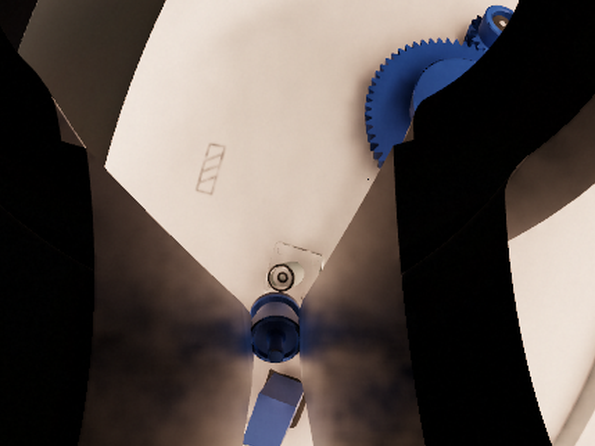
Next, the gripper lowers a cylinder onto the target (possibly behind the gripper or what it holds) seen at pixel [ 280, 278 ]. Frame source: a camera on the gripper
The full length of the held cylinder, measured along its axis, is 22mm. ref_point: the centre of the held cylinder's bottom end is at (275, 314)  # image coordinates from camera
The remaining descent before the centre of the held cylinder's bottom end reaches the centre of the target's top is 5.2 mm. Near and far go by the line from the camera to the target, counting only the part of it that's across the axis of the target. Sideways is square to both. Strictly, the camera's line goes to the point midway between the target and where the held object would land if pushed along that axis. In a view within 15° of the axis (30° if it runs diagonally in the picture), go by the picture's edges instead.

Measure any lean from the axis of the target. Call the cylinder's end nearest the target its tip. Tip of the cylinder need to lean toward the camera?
Yes
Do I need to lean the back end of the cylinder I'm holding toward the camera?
No.
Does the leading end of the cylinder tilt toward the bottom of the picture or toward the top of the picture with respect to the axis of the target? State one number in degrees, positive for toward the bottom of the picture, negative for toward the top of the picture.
-19
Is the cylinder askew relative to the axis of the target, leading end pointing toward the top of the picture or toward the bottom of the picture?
Up
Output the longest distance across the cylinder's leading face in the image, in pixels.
51
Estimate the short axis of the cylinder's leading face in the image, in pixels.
46
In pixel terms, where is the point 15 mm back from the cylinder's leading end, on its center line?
(275, 340)
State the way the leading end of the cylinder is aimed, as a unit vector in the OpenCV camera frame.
[0.04, -0.21, 0.98]
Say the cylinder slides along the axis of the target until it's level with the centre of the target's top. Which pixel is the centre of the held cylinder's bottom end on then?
(280, 311)
